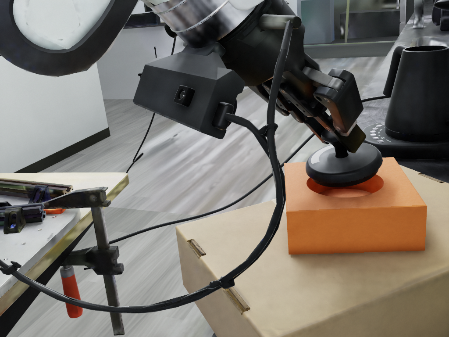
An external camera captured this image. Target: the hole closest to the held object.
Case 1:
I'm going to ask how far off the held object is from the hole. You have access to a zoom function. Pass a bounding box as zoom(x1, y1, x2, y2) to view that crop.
zoom(250, 90, 410, 250)
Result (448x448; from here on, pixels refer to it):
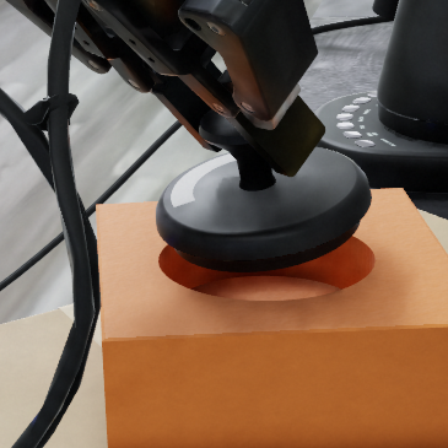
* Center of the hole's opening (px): x=264, y=257
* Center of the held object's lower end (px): x=264, y=225
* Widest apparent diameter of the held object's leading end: 191 px
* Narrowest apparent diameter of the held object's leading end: 86 px
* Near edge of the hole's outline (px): x=265, y=300
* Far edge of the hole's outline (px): x=264, y=220
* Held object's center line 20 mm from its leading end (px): x=256, y=176
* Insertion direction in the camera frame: [0.09, 0.93, 0.34]
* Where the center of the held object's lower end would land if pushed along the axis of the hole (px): x=264, y=256
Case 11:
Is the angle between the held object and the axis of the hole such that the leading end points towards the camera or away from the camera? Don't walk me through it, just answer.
Away
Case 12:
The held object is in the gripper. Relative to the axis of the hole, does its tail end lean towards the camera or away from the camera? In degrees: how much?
7 deg towards
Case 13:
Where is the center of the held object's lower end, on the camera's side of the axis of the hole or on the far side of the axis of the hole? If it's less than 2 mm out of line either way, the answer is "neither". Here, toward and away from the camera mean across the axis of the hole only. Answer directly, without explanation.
neither
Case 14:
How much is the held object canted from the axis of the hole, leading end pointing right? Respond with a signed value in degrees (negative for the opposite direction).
7
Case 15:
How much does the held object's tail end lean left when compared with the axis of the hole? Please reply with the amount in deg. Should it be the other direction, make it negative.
7
